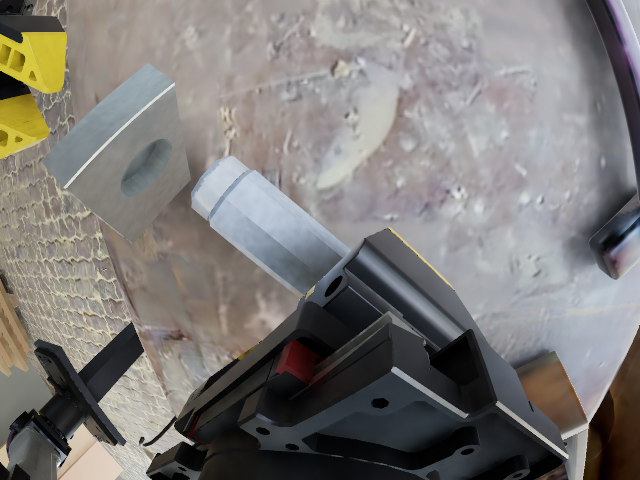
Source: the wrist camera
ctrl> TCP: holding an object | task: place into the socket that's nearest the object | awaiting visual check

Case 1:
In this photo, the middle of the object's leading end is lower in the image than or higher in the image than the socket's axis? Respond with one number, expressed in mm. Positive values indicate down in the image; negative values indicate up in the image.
-14.6

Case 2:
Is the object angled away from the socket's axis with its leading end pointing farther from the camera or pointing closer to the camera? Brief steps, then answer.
If it were straight, the object would be seen about 73° from end-on
It's seen about 77° from end-on
Its back end leans 77 - 73 = 4° farther from the camera, so its leading end points closer to the camera
Answer: Closer

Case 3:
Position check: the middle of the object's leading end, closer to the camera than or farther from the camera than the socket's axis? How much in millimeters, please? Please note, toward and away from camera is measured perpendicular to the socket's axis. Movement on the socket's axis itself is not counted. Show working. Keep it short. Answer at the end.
Leading end at (208, 178), socket at (147, 168)
Gap along the axis ≈ 27.0 mm
Pushed straight in, it lands at (166, 143)
Its miss has a component of 1.2 px closer to the camera
Scale that way ≈ 0.94 px/mm
Offset = 1.2 / 0.94 = 1.3 mm
Answer: 1.3 mm closer

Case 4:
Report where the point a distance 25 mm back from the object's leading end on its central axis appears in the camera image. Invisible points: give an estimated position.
(251, 214)

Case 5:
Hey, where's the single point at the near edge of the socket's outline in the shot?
(133, 158)

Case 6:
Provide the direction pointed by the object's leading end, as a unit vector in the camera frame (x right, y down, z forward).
[-0.76, -0.63, -0.17]

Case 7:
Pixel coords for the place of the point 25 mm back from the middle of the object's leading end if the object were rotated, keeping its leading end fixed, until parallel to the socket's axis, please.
(251, 213)
